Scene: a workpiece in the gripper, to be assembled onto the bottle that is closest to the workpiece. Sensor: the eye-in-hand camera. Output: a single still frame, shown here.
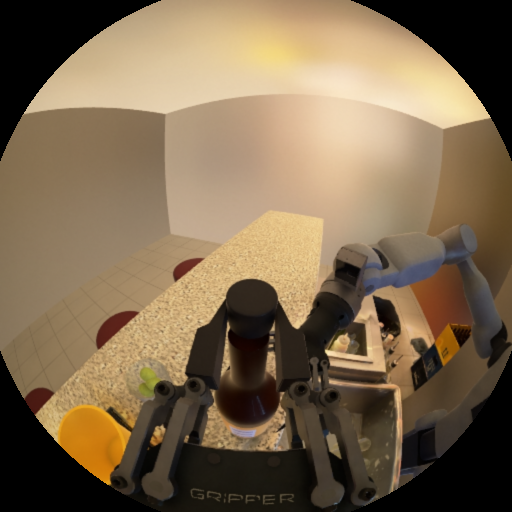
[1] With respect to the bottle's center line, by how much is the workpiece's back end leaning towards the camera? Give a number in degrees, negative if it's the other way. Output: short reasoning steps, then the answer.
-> If it were straight, the workpiece would be seen about 43° from end-on
It's seen about 36° from end-on
Its back end leans 43 - 36 = 7° closer to the camera, so its leading end points farther from the camera
So: 7

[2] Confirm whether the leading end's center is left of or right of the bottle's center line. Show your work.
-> Leading end at (251, 319), bottle at (248, 333)
Gap along the axis ≈ 5.5 mm
Pushed straight on, it lands at (250, 324)
Its miss has a component of 1.7 px right
Scale that way ≈ 1.48 px/mm
Offset = 1.7 / 1.48 = 1.1 mm
So: Right

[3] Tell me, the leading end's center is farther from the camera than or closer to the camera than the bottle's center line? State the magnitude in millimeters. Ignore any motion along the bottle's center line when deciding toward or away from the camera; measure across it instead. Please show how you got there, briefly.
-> Leading end at (251, 319), bottle at (248, 333)
Gap along the axis ≈ 5.5 mm
Pushed straight on, it lands at (250, 324)
Its miss has a component of 9.1 px farther from the camera
Scale that way ≈ 1.11 px/mm
Offset = 9.1 / 1.11 = 8.2 mm
So: Farther, 8.2 mm

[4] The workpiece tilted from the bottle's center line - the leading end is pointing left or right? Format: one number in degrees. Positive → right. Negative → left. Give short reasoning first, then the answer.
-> Leading end at (251, 319)
20 mm back along its center line: (251, 299)
If it were straight, that would be at (252, 296)
The difference has a component of 0.0 px left
At about 1.66 px/mm, that's 0.0 / 1.66 = 0.0 mm
Its back end leans asin(0.0 / 20) = 0° that way
So: 0

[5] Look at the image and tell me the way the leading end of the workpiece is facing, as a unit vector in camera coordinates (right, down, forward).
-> [-0.04, 0.83, 0.56]

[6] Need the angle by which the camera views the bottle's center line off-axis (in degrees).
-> 39 degrees

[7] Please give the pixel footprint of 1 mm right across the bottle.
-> 1.5

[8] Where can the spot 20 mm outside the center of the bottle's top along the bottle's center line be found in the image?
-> (249, 312)

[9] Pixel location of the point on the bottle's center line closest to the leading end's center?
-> (249, 328)

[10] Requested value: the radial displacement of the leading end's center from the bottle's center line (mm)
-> 8.3 mm
